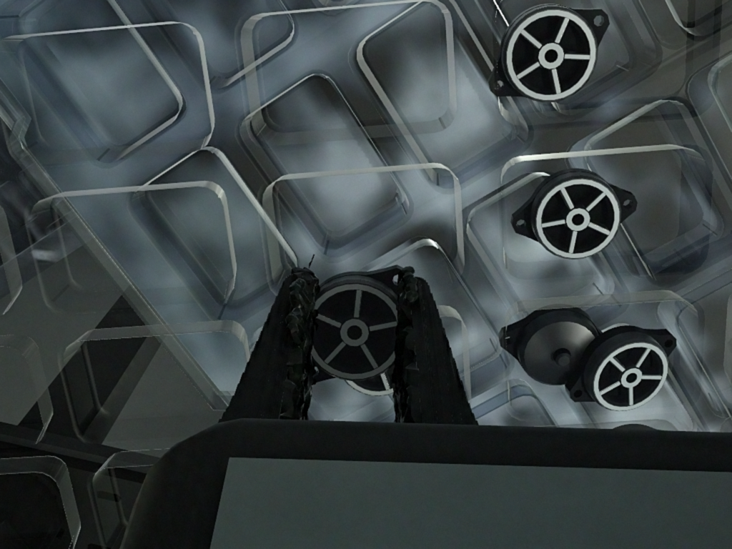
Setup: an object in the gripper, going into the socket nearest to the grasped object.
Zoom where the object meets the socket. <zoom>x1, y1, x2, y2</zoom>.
<zoom>160, 80, 570, 490</zoom>
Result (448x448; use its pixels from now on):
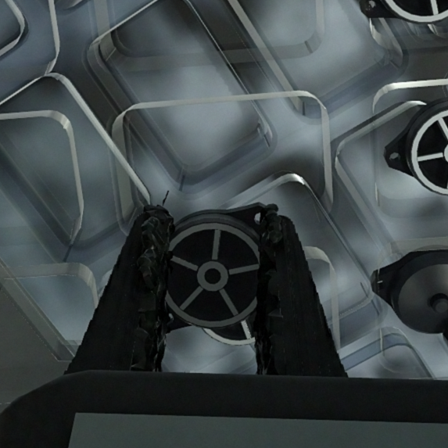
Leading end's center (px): (213, 264)
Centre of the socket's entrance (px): (223, 169)
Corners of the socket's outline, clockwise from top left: (105, 110), (329, 93), (336, 226), (123, 241)
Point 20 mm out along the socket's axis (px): (219, 205)
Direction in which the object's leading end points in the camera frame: [0.02, -0.22, 0.98]
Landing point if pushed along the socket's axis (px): (219, 206)
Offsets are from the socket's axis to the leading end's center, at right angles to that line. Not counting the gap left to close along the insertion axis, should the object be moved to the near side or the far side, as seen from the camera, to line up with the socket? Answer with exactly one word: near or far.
near
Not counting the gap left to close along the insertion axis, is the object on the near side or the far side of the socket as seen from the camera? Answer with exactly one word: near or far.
far
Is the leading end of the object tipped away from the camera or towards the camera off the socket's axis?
Away
